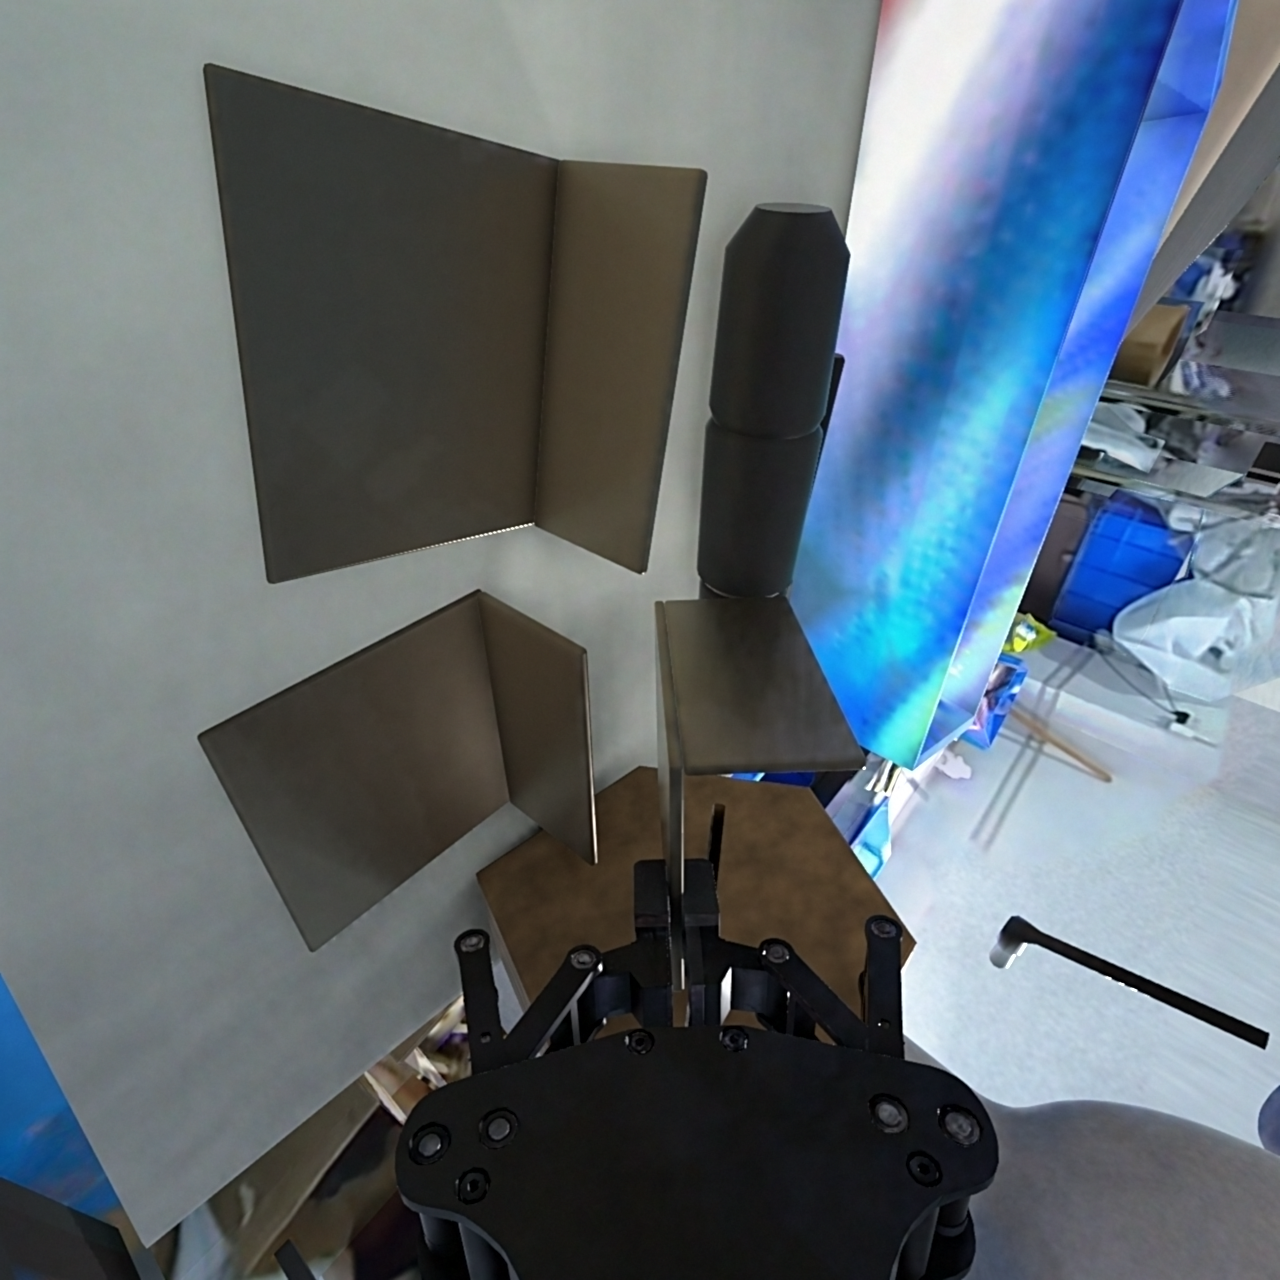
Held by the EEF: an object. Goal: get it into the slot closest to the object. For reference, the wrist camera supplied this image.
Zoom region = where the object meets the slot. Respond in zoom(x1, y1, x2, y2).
zoom(270, 530, 880, 1140)
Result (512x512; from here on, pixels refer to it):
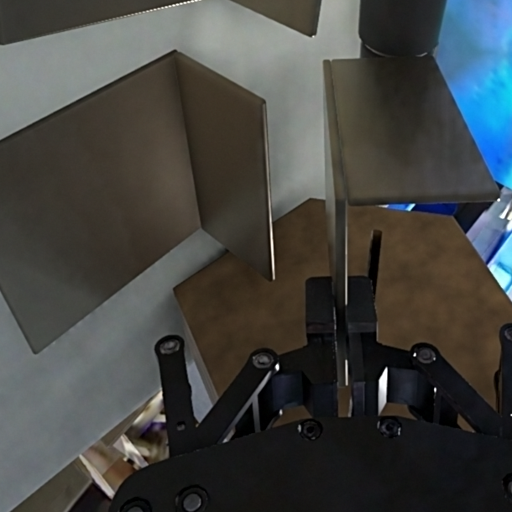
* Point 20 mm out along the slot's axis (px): x=369, y=286
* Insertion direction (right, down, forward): [0.02, 0.78, 0.63]
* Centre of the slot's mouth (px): x=366, y=317
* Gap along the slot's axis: 16.6 mm

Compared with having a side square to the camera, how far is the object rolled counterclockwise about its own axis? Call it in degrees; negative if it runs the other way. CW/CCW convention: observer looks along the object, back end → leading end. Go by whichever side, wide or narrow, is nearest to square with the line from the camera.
3

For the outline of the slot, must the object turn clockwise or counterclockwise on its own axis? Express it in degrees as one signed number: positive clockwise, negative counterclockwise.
12

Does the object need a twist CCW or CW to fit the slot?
It needs a 12° twist CW.

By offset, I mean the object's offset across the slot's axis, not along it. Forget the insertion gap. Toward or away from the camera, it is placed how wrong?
Too far away from the camera

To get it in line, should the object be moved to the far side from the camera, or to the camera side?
To the camera side, 1.5 mm.
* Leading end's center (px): x=334, y=286

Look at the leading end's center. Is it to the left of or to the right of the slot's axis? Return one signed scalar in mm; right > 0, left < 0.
-12.0

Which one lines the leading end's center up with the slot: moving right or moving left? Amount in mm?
12.0 mm right

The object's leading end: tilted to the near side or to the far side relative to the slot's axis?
Near side

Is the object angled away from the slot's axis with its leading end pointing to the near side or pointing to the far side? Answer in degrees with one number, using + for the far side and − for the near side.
-11
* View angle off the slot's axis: 31°
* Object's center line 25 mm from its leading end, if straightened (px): x=335, y=241

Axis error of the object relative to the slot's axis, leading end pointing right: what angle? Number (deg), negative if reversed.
2
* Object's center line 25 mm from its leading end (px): x=333, y=231
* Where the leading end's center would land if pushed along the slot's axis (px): x=334, y=311
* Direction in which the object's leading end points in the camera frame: [0.03, 0.88, 0.47]
